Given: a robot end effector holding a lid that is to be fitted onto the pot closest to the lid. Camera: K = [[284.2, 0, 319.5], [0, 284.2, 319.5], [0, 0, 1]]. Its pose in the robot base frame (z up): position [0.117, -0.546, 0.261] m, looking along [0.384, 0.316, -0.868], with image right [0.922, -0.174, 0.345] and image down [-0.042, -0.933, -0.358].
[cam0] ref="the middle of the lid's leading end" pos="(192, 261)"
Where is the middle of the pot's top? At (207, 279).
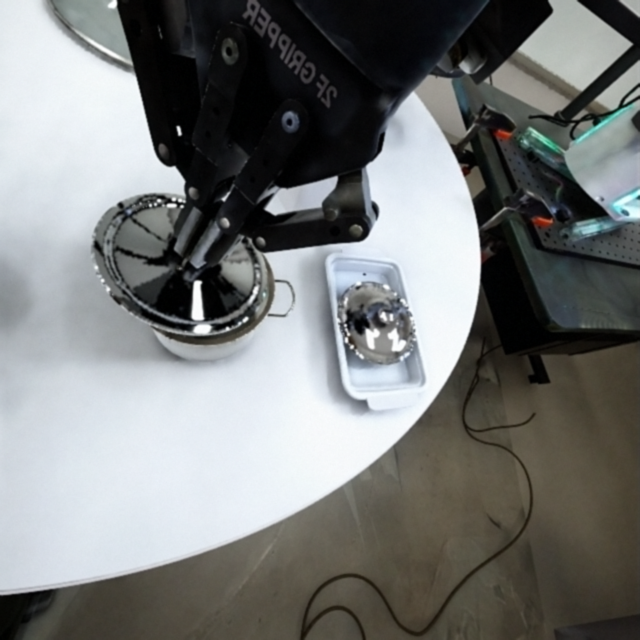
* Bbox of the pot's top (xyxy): [126, 223, 275, 345]
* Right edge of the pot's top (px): (275, 280)
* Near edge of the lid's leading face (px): (195, 336)
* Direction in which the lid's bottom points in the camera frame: [-0.56, 0.38, 0.73]
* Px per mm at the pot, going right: 1.5
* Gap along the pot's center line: 23.6 mm
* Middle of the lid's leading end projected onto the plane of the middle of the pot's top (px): (194, 279)
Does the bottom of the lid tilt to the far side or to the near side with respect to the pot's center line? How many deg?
Near side, 2°
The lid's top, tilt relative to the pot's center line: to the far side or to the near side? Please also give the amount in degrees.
Far side, 2°
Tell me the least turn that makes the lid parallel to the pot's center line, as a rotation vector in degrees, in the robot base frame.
[2, -14, 0]
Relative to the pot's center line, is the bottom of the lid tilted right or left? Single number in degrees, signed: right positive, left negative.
-14
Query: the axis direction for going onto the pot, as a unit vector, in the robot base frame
[0.00, 0.00, -1.00]
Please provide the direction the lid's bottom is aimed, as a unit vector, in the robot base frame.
[-0.25, -0.03, -0.97]
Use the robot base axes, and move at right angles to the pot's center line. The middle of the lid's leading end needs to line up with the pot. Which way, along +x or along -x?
+x
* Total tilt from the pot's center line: 15°
